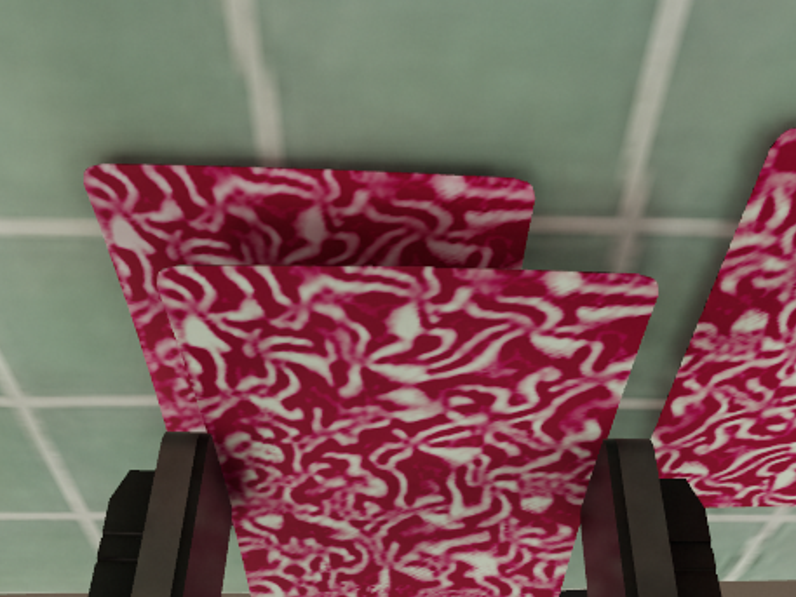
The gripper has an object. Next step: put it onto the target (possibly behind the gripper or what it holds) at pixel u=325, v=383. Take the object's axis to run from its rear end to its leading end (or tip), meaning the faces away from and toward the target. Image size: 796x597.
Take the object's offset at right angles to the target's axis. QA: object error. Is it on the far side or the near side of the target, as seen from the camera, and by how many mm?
Near side, 3 mm

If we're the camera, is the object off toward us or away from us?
toward us

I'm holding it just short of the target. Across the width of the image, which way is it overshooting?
To the right.

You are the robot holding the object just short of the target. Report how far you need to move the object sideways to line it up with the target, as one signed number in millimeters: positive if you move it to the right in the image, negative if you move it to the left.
-13 mm
